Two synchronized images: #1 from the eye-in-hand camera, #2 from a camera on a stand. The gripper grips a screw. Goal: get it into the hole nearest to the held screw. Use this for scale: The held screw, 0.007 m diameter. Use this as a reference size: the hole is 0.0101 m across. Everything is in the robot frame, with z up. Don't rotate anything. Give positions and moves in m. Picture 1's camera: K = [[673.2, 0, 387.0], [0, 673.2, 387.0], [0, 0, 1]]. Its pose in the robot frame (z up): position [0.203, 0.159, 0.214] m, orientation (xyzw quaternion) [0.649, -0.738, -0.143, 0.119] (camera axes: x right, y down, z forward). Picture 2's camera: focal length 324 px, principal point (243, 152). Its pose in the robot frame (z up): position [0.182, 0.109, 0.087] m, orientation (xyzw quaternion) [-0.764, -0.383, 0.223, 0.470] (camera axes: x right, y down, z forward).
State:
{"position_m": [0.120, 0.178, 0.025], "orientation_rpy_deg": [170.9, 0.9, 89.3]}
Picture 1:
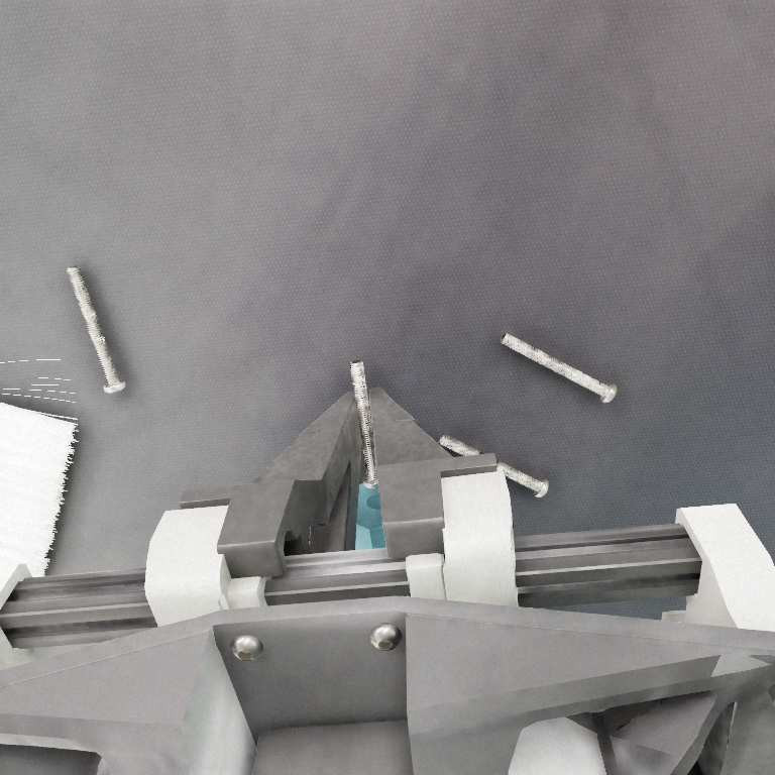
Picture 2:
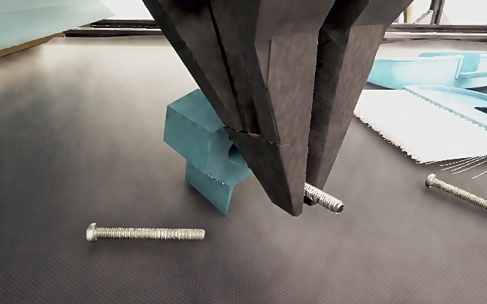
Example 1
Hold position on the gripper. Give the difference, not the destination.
[0.000, 0.000, 0.000]
